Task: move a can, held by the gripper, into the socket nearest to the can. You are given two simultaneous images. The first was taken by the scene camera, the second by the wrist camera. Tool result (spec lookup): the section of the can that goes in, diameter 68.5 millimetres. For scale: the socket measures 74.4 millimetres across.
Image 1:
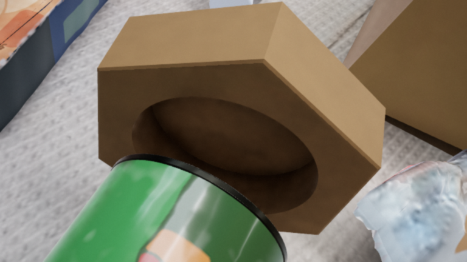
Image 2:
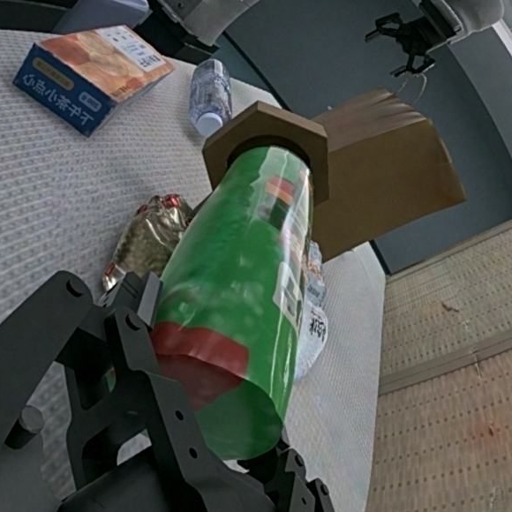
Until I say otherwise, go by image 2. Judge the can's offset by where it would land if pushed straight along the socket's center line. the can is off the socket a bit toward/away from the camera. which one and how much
toward, 3.4 mm
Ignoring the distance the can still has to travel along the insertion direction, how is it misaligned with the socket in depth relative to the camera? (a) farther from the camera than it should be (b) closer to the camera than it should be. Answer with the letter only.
b
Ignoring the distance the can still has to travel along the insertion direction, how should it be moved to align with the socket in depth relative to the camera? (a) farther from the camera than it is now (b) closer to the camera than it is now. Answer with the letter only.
a
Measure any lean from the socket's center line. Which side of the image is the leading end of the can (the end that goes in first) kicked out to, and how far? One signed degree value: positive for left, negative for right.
-7.9°
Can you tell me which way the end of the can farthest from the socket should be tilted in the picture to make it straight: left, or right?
Right
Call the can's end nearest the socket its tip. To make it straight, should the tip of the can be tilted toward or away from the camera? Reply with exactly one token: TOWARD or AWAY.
TOWARD
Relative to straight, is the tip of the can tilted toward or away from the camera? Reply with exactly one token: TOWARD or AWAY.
AWAY
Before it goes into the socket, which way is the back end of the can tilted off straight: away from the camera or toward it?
The back end is tilted 8.0° toward the camera.
